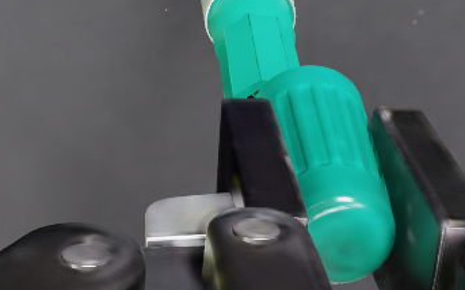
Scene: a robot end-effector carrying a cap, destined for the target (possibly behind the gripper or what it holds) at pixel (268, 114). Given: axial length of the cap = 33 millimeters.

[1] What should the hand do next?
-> Swing the cap's tail end 3 deg away from the camera, pivoting on its leading end. Move the cap 5.6 mm left and 1.7 mm away from the camera. Then push it straight on.
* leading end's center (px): [305, 114]
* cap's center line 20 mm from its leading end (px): [324, 189]
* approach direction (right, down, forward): [-0.01, -0.49, 0.87]
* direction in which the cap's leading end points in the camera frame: [0.00, -0.45, 0.89]
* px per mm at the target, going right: 6.4
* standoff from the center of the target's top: 4.6 mm
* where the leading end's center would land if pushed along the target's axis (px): [301, 98]
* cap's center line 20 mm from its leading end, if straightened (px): [324, 194]
